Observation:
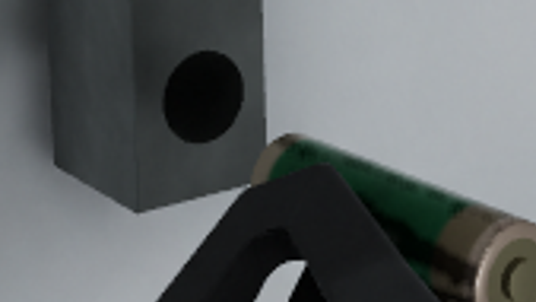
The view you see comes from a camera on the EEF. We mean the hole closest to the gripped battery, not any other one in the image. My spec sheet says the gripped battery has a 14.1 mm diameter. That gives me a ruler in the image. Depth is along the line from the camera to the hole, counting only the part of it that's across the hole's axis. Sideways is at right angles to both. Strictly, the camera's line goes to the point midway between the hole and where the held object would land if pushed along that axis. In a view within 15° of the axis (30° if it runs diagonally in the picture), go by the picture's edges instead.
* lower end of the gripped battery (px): (286, 177)
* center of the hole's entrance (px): (204, 97)
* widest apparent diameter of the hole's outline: 95 px
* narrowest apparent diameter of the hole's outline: 77 px
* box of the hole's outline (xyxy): [162, 50, 243, 143]
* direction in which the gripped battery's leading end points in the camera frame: [-0.58, -0.06, 0.81]
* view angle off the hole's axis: 34 degrees
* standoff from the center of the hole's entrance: 39.6 mm
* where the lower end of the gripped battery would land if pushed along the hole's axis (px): (159, 120)
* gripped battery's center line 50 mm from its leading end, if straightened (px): (521, 282)
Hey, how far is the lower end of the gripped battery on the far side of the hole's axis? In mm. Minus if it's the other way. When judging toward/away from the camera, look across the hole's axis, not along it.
-6.9
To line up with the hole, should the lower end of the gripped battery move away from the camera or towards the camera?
away
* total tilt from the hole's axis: 0 degrees
